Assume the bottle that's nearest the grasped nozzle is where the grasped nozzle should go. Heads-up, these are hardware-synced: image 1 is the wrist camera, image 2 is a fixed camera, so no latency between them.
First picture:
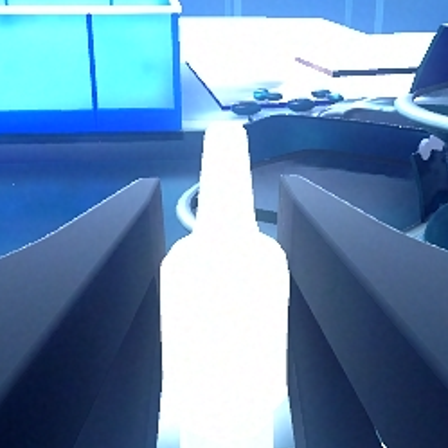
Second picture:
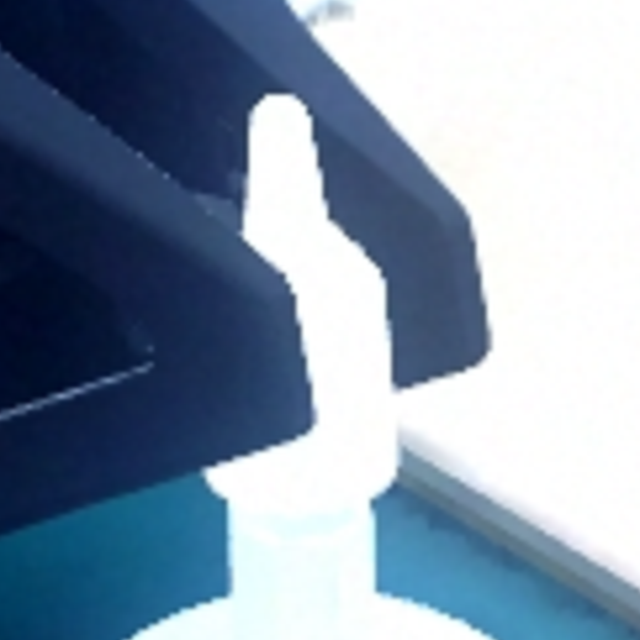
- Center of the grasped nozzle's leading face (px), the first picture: (225, 384)
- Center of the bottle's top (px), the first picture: (225, 412)
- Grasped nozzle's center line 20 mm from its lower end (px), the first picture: (221, 250)
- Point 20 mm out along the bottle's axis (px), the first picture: (225, 280)
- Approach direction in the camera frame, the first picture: [-0.01, 0.93, 0.37]
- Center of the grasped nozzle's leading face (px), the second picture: (300, 465)
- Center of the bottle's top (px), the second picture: (301, 507)
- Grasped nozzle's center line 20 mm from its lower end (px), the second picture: (295, 267)
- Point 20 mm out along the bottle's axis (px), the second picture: (297, 316)
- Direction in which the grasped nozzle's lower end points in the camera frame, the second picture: [0.02, 0.89, 0.45]
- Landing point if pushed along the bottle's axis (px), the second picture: (301, 507)
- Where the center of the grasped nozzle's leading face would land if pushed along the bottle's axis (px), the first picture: (225, 412)
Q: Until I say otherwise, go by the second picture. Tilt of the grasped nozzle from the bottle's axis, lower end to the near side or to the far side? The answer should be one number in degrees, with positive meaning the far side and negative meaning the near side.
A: -2
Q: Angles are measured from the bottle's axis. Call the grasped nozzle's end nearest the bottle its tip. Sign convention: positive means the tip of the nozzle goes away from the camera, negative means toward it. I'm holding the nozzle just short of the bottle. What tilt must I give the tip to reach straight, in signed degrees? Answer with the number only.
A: 2
